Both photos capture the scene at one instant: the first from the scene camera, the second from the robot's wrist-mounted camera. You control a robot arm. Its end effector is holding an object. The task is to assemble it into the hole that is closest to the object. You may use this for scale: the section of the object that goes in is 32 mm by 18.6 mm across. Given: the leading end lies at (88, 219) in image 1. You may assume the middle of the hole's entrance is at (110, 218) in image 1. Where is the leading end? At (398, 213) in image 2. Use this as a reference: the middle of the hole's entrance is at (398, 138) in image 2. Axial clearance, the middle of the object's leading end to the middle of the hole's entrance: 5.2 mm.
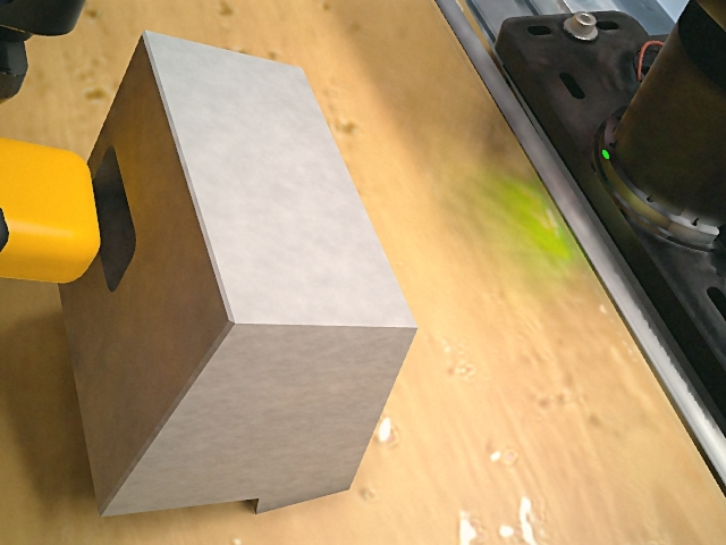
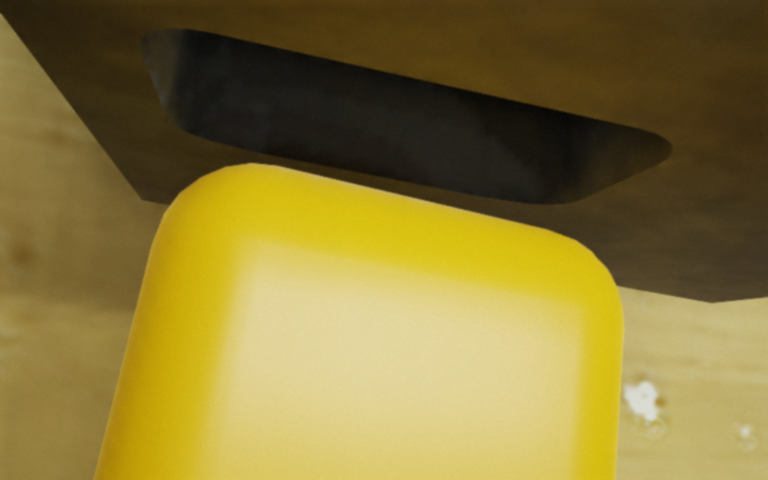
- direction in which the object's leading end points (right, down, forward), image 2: [0.15, -0.96, 0.25]

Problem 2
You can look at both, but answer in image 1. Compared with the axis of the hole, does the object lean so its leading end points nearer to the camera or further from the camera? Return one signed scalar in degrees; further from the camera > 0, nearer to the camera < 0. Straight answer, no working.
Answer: +2

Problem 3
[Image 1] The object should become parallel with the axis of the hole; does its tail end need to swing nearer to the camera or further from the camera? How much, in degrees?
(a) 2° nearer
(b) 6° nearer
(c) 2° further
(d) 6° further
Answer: c

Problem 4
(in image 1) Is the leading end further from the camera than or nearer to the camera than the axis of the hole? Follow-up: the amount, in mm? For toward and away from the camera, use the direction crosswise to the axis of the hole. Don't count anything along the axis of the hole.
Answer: 0 mm

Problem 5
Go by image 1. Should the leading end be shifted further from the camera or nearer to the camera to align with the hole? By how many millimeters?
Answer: 0 mm
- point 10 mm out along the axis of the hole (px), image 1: (67, 214)
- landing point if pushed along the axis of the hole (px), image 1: (111, 221)
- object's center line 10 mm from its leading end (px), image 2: (376, 357)

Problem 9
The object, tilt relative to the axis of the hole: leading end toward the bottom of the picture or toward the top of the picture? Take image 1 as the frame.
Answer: down
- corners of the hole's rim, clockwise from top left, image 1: (111, 137), (138, 246), (109, 301), (86, 194)
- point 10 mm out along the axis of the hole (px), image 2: (377, 278)

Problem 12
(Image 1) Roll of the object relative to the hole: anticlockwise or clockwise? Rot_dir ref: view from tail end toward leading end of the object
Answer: clockwise
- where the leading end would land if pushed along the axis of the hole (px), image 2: (408, 142)
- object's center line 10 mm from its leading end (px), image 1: (44, 213)
